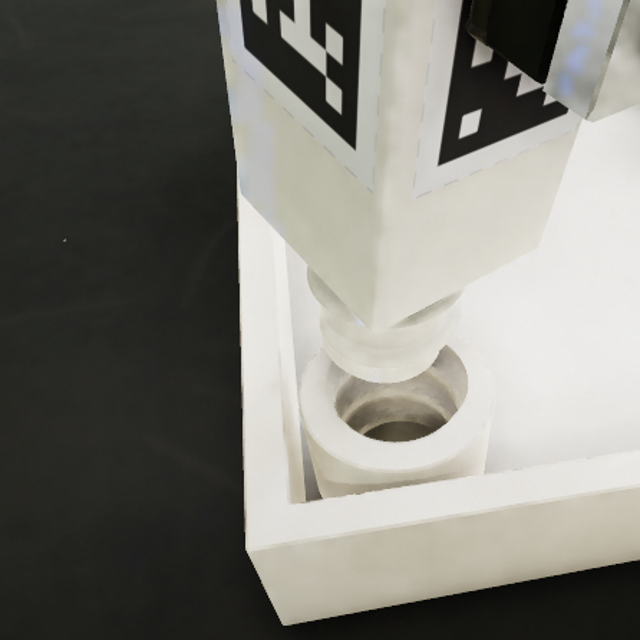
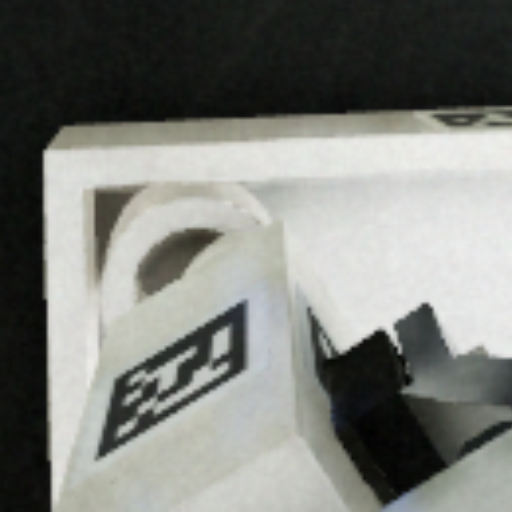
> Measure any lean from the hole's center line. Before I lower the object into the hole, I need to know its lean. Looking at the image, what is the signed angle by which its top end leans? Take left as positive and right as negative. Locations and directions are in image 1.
-6°

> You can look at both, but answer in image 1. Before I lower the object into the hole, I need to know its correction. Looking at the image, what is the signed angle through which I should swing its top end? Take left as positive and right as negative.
6°

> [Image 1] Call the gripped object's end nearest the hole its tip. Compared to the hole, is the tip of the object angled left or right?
Left.

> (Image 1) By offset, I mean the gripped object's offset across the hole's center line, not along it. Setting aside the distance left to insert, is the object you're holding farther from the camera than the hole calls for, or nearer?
Farther

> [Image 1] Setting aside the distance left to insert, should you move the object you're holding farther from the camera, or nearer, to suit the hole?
Nearer

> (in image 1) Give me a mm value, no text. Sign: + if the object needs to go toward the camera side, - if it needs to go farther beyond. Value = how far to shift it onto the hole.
7.6

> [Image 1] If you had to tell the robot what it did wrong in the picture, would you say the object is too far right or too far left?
I'd say it's too far left.

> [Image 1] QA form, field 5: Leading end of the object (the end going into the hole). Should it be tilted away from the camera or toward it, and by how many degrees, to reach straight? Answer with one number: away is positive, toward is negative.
-3°

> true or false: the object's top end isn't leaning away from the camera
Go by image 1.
true
